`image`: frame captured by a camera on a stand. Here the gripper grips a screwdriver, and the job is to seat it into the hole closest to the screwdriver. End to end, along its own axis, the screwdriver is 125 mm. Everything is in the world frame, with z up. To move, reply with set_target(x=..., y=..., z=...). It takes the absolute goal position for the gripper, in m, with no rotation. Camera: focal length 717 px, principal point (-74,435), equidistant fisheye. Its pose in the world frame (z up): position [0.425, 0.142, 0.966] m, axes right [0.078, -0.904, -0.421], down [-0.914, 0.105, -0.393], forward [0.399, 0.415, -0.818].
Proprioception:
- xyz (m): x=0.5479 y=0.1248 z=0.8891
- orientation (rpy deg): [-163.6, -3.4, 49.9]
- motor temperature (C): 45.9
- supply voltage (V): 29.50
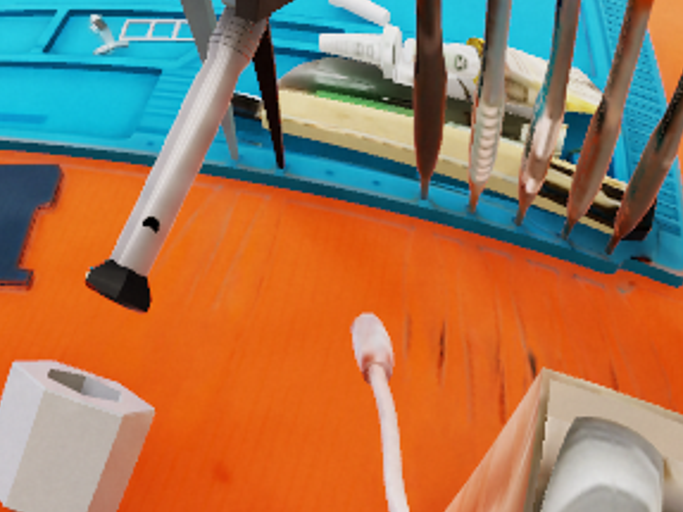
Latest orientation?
[-163.6, -3.4, 49.9]
